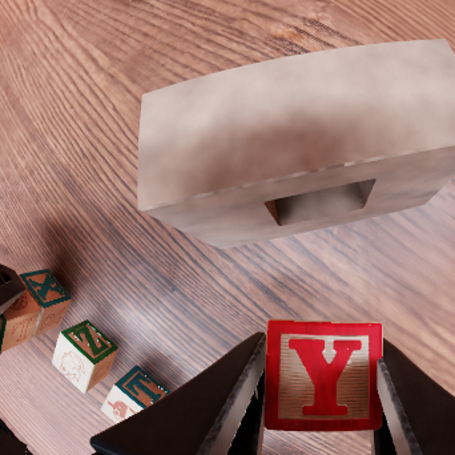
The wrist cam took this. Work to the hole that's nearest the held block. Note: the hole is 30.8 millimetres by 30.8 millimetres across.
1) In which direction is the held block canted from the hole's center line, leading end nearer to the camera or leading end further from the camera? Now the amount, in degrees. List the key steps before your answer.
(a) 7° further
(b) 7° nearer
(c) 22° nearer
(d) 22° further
If it were straight, the held block would be seen about 95° from end-on
It's seen about 88° from end-on
Its tail end leans 95 - 88 = 7° nearer to the camera, so its leading end points further from the camera
Final answer: a
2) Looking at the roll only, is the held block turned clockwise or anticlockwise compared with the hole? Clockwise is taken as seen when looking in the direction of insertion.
Clockwise
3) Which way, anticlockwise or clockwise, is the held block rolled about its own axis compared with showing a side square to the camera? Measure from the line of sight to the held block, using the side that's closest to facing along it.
Clockwise
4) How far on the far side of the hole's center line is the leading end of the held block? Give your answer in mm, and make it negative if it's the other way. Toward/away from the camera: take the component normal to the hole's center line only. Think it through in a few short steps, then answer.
Leading end at (321, 322), hole at (321, 205)
Gap along the axis ≈ 34.7 mm
Pushed straight in, it lands at (297, 212)
Its miss has a component of 1.9 px further from the camera
Scale that way ≈ 0.85 px/mm
Offset = 1.9 / 0.85 = 2.2 mm
Final answer: +2.2
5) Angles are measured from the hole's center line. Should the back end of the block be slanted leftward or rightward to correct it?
It should be slanted rightward.
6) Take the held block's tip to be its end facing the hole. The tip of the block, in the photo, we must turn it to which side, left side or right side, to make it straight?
left
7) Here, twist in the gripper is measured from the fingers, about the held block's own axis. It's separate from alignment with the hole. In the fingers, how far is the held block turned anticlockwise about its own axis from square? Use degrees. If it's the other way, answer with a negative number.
-5
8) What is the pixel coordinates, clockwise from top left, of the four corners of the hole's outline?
(262, 202), (376, 177), (363, 208), (279, 226)
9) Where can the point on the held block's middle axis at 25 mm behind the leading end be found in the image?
(320, 403)
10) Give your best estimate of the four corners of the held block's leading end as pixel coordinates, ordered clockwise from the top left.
(266, 317), (383, 320), (361, 324), (275, 322)
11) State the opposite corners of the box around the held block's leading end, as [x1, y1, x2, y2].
[266, 317, 383, 324]
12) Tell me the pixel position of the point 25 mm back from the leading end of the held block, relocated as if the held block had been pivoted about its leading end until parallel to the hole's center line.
(340, 398)
